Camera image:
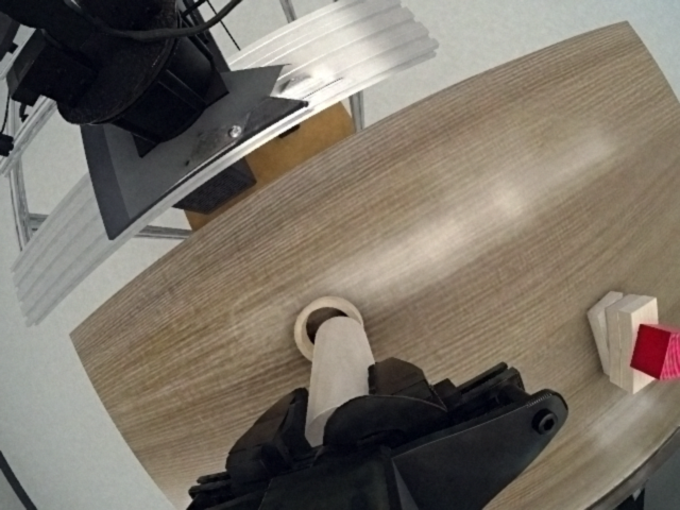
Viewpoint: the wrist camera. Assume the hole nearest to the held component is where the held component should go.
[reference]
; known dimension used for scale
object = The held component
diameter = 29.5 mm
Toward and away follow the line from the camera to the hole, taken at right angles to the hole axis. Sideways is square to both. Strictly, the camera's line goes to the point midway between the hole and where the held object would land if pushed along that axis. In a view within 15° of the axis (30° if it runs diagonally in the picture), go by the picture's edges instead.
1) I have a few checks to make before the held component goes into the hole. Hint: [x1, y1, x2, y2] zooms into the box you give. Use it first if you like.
[260, 280, 410, 430]
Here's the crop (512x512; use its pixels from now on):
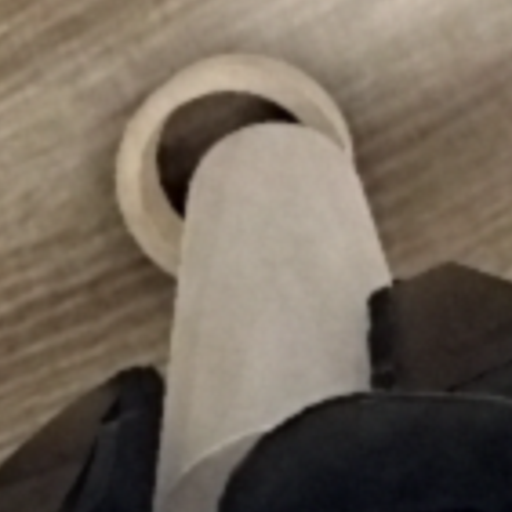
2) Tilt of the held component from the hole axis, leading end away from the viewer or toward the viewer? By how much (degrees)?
2.1 degrees toward
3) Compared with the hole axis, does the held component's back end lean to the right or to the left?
Right
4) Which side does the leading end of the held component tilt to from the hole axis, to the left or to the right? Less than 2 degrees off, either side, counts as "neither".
Left
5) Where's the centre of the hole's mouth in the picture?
(231, 183)
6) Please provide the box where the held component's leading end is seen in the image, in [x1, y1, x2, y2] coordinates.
[188, 121, 361, 281]
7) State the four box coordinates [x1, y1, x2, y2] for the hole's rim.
[139, 91, 325, 272]
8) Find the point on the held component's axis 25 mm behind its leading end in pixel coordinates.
(281, 264)
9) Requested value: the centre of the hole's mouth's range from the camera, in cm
19.0 cm
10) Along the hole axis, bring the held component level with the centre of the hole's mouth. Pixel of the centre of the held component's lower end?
(276, 199)
